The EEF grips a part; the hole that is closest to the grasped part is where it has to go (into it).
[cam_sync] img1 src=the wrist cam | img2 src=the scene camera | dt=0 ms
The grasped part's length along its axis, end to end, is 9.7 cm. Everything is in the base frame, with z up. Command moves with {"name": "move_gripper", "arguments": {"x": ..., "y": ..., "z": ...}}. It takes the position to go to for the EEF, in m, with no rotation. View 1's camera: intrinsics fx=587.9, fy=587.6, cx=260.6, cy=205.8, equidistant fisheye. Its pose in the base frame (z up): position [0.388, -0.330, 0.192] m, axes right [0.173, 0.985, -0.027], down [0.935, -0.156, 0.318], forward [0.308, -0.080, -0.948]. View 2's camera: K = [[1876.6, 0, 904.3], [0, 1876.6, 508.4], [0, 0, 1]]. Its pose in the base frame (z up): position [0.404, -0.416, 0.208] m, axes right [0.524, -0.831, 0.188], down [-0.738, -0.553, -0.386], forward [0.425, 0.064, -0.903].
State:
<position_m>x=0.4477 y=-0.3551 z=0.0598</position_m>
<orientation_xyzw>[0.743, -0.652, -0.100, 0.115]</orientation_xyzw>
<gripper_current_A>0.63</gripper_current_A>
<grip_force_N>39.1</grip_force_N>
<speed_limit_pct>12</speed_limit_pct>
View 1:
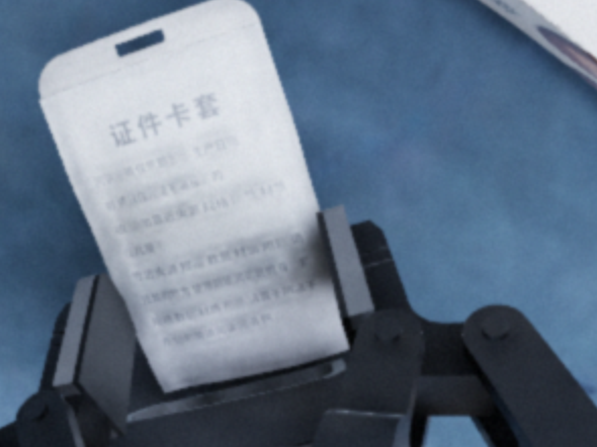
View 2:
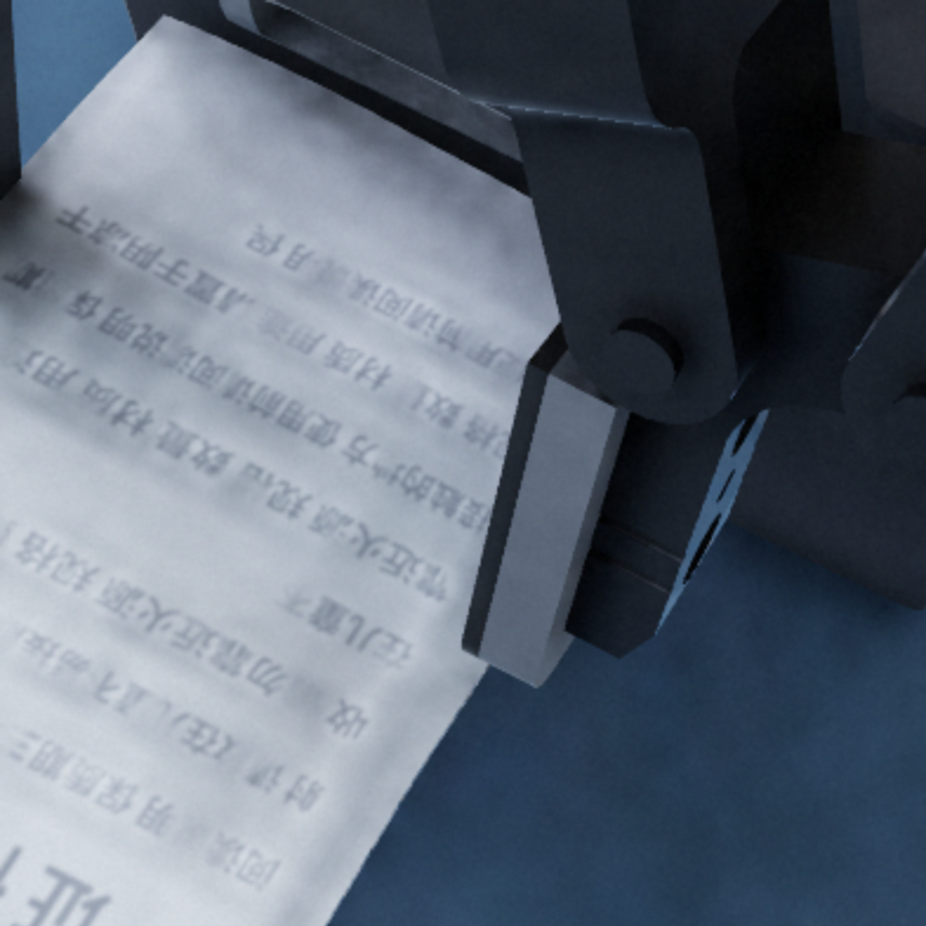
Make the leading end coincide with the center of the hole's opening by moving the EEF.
{"name": "move_gripper", "arguments": {"x": 0.4520, "y": -0.3644, "z": 0.0629}}
